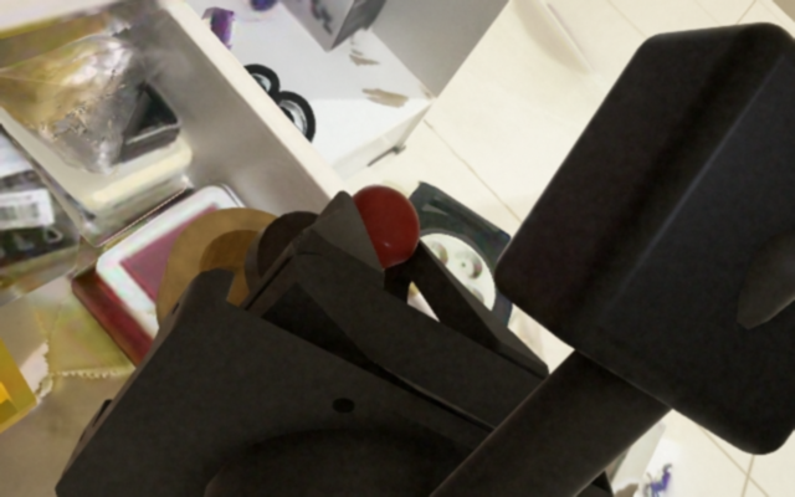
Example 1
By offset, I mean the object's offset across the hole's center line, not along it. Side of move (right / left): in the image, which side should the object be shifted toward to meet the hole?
Left
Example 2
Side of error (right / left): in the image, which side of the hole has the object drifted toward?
Right
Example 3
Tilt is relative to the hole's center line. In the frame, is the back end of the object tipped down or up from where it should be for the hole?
down
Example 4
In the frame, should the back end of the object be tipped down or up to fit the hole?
up
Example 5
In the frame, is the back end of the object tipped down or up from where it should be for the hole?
down
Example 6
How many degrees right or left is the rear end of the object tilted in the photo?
10° right.
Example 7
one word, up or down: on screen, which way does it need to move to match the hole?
up
